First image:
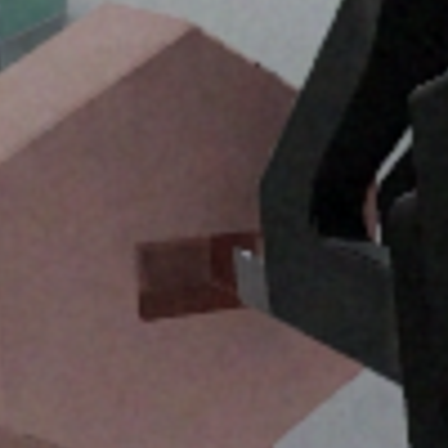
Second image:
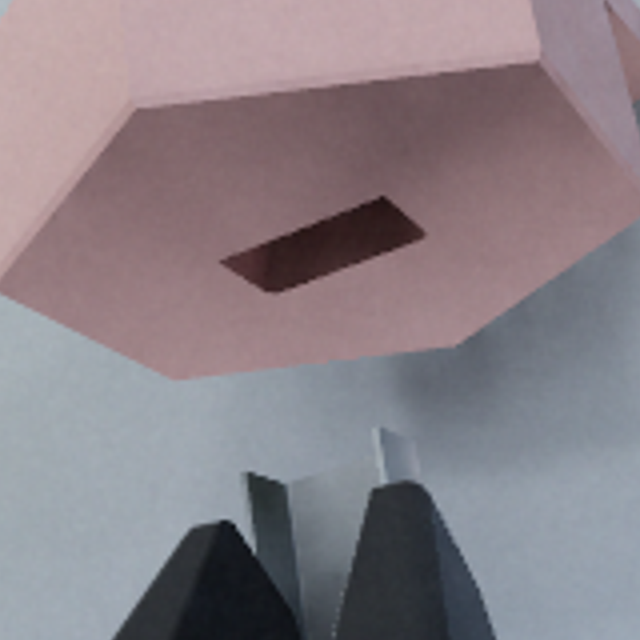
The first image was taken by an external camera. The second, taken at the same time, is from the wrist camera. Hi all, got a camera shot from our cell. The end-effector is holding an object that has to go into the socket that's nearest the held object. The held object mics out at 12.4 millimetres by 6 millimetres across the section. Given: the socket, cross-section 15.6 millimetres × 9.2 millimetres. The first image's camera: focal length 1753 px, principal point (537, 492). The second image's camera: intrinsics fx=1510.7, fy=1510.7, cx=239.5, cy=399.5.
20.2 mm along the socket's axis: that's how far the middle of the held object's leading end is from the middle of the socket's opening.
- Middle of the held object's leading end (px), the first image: (288, 264)
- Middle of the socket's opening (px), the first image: (199, 275)
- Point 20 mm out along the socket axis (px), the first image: (288, 316)
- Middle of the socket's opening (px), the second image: (324, 248)
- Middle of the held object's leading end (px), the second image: (328, 457)
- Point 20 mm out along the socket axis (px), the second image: (362, 472)
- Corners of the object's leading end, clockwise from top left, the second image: (239, 472), (377, 426), (418, 442), (284, 486)
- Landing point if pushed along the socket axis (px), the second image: (291, 224)
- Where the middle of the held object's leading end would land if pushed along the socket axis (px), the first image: (197, 226)

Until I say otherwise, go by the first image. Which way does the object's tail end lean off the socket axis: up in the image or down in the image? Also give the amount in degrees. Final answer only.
Down, 1.3°

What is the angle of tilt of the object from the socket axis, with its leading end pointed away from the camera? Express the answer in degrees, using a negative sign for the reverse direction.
0.7

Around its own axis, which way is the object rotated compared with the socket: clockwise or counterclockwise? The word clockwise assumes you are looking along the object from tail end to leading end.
Counterclockwise

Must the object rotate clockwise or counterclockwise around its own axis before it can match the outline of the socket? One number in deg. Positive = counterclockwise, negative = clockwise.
-5.5

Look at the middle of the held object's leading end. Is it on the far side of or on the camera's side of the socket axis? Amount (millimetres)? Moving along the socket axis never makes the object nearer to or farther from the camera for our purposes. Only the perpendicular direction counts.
Camera's side, 2.7 mm

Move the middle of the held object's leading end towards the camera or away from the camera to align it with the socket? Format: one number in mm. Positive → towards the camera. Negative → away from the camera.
-2.7
